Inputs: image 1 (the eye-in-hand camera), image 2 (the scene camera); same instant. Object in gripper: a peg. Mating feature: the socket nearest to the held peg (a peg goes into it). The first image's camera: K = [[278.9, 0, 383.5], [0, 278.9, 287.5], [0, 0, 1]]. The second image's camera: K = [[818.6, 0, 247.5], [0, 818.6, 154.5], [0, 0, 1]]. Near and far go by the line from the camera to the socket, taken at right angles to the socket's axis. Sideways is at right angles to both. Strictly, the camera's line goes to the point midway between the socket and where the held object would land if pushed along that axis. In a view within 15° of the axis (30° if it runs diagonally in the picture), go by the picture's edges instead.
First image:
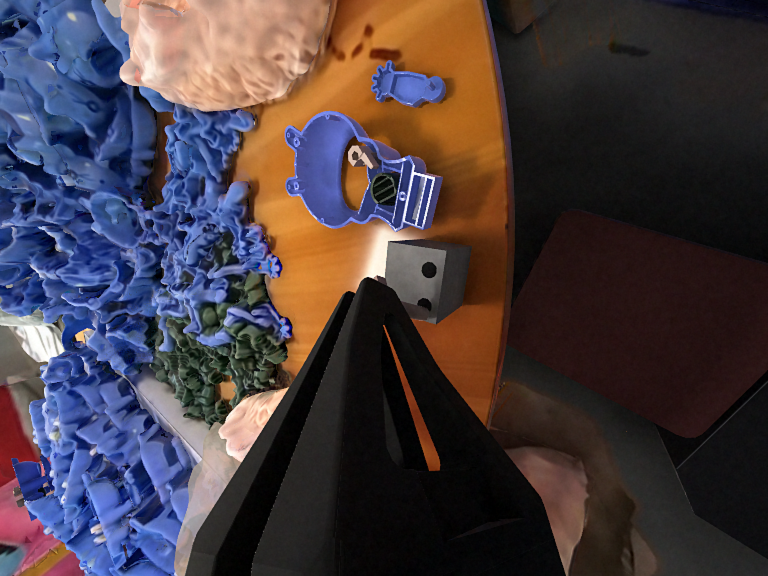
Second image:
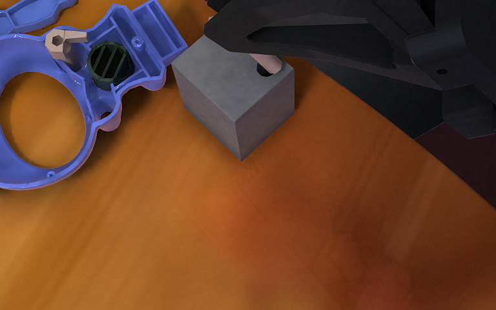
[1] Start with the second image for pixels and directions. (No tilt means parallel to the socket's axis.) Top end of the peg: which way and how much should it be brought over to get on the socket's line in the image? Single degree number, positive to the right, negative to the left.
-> 25.6°
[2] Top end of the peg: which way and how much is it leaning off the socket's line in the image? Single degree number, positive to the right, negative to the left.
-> -25.6°
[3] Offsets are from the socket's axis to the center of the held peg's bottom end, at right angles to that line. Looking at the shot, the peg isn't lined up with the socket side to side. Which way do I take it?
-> Left
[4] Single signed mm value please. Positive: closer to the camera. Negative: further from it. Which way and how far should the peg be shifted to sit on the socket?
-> -1.2
